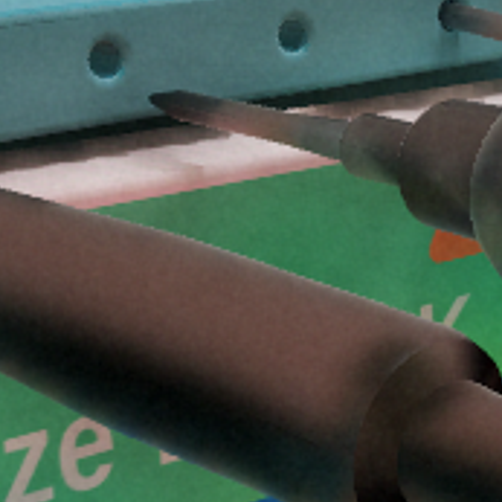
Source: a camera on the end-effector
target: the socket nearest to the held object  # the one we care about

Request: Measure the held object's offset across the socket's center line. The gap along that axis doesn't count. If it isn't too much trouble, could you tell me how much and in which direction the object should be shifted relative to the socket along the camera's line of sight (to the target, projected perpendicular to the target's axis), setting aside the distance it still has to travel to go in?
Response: 3 mm toward the camera

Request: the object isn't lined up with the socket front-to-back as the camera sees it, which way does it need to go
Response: forward, toward the camera

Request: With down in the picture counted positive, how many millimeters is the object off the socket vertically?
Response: 2 mm

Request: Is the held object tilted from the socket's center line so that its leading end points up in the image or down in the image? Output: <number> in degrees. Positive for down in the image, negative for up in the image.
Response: -1

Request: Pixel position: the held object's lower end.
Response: (152, 98)

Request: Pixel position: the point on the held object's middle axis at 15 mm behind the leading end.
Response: (301, 131)

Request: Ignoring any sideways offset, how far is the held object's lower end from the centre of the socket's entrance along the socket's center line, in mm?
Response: 1 mm

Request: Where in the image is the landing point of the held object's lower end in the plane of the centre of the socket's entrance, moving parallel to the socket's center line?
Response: (140, 96)
